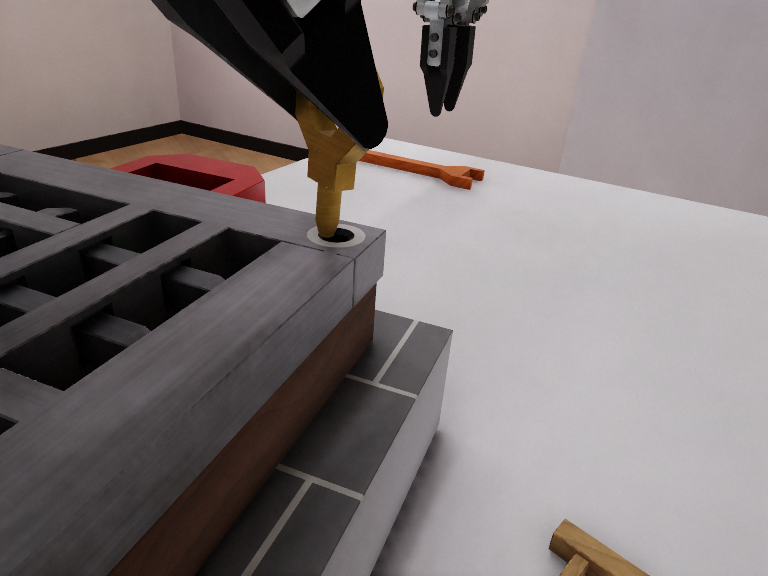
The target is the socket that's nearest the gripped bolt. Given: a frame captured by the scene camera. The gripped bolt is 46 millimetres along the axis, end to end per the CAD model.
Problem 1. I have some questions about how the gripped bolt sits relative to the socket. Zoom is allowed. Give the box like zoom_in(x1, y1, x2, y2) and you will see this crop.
zoom_in(240, 90, 430, 280)
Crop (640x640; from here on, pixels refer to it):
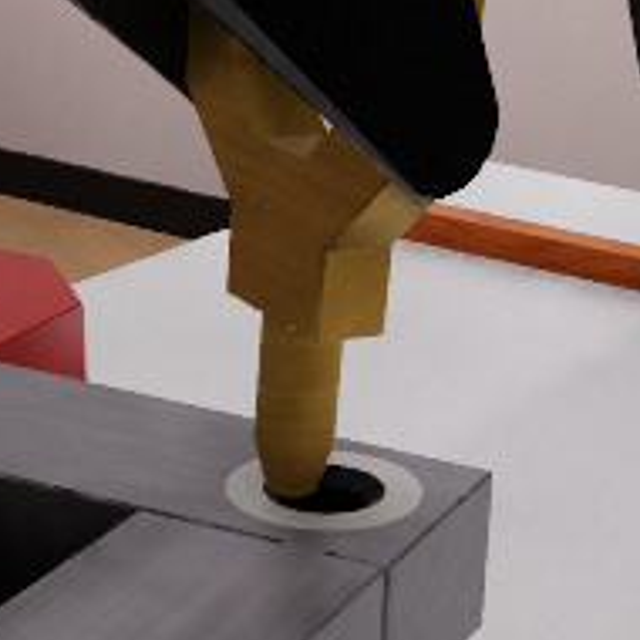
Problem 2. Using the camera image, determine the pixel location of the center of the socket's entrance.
(324, 488)
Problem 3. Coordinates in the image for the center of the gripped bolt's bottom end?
(290, 489)
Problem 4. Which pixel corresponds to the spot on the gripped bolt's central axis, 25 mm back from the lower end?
(316, 154)
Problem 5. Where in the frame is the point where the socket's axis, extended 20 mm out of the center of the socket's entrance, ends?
(331, 230)
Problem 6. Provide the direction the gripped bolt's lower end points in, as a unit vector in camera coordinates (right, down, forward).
[-0.12, 0.88, 0.45]
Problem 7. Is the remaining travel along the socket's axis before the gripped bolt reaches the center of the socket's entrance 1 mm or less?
Yes
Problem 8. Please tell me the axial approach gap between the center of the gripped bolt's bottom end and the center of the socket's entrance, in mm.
0.8 mm
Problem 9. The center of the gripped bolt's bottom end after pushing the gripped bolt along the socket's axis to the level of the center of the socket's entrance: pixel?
(290, 498)
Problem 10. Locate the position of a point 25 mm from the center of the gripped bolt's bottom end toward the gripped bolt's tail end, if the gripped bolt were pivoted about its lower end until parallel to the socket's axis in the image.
(296, 155)
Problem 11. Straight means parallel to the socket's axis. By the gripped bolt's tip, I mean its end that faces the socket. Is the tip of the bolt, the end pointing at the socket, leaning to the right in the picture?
No
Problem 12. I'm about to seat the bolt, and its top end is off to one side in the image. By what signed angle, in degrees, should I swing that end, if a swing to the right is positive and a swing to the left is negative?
-3°
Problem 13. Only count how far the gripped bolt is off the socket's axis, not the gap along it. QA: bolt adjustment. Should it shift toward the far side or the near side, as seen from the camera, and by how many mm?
Far side, 2.0 mm
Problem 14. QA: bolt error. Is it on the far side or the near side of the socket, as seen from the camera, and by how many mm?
Near side, 2.0 mm
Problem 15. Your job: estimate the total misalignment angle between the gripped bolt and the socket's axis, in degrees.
4°
